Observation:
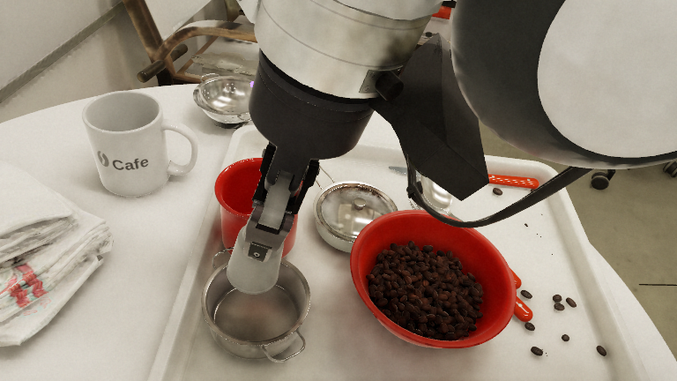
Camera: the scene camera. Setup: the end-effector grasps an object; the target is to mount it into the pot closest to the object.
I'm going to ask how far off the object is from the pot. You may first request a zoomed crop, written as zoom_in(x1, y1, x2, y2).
zoom_in(140, 161, 360, 381)
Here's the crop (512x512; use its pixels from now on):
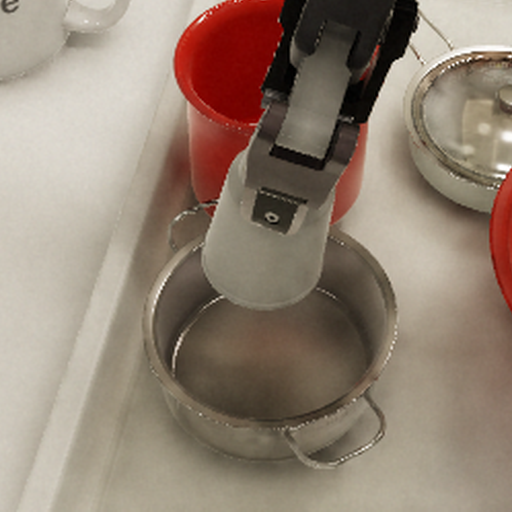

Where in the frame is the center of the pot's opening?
(272, 313)

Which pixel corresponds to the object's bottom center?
(262, 258)

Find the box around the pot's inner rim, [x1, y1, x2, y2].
[153, 222, 386, 418]

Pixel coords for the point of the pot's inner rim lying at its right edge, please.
(387, 310)

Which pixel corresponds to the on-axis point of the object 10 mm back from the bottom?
(266, 243)

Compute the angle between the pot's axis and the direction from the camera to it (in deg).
33.7

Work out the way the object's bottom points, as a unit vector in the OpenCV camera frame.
[-0.27, 0.67, 0.69]

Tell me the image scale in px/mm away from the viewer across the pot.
2.2

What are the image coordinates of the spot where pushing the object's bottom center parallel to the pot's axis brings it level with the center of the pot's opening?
(262, 283)

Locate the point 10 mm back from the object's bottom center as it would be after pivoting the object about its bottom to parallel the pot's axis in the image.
(262, 242)

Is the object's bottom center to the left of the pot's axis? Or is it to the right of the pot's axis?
left

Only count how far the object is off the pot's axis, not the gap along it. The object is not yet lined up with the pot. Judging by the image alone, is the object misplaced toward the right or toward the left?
Toward the left

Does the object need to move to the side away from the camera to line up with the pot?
No

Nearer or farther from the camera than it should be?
farther

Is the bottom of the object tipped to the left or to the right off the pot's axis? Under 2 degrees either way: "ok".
left

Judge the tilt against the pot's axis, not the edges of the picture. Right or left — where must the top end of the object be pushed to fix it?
It must be pushed to the left.
